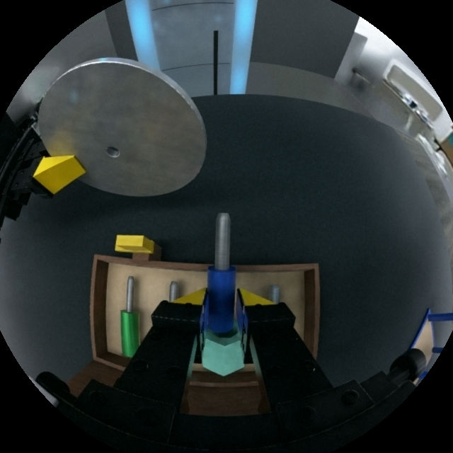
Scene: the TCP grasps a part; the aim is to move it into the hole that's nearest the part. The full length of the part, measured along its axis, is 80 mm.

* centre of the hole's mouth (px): [224, 329]
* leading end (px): [220, 325]
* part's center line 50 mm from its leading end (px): [222, 260]
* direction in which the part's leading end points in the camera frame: [-0.03, 1.00, 0.04]
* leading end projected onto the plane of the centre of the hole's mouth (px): [220, 328]
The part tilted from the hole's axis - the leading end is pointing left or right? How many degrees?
0°
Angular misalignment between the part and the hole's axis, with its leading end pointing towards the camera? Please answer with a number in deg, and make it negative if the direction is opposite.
3
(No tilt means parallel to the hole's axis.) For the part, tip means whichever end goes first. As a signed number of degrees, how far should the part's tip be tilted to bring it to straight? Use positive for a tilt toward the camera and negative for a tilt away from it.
-3°
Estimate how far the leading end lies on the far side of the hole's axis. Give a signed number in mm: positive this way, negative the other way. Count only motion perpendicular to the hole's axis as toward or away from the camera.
0.6
